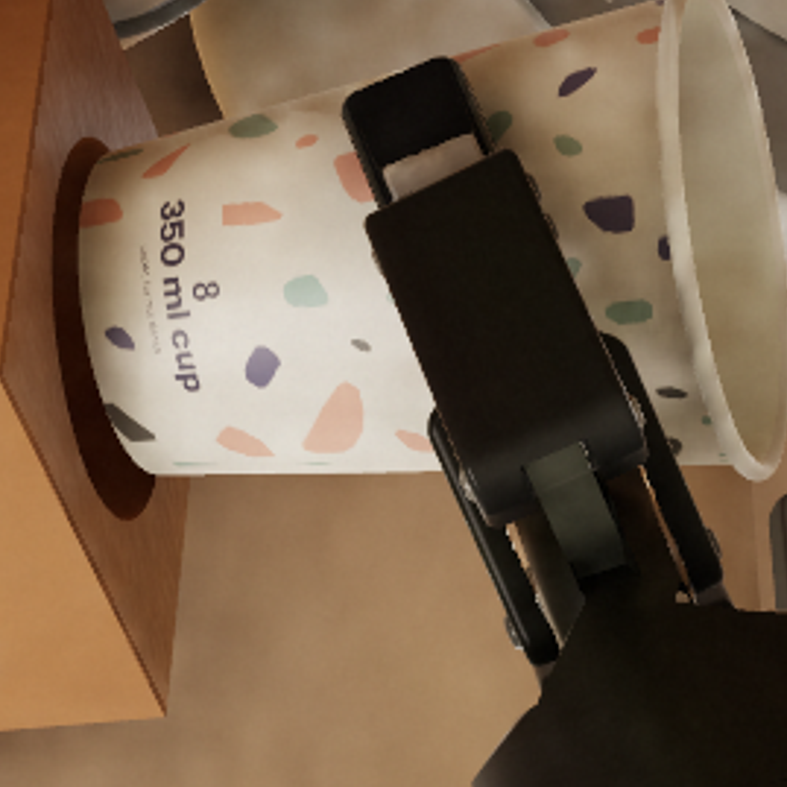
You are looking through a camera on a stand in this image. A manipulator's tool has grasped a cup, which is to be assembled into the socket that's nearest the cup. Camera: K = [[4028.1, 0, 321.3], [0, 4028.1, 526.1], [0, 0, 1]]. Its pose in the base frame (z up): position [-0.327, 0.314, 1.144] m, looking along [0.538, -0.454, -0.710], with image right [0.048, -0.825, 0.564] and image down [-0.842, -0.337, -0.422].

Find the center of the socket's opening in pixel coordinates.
(110, 329)

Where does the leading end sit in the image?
(137, 313)

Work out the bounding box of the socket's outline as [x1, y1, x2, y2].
[51, 136, 164, 519]

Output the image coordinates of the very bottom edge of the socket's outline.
(131, 522)

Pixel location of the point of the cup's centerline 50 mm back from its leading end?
(401, 275)

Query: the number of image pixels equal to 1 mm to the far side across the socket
1.5

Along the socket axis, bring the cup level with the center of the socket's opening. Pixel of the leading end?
(113, 316)

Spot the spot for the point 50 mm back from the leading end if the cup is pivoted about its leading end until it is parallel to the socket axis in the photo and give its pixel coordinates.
(406, 284)

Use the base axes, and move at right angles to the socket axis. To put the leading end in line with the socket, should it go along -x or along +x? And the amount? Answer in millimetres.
-x, 3.4 mm

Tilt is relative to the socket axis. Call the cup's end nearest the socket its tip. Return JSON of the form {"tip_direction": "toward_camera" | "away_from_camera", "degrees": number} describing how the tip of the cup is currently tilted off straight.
{"tip_direction": "away_from_camera", "degrees": 3.5}

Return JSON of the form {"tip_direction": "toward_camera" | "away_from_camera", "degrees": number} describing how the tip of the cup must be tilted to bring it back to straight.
{"tip_direction": "toward_camera", "degrees": 3.5}

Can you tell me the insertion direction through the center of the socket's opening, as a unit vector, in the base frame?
[0.00, 0.67, -0.75]

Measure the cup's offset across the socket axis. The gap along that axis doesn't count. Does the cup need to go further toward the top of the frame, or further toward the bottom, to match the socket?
Further toward the bottom

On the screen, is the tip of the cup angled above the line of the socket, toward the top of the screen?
No

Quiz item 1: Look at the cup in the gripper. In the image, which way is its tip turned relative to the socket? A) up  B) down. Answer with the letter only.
B

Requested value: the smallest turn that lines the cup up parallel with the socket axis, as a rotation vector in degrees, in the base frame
[4, 0, 0]
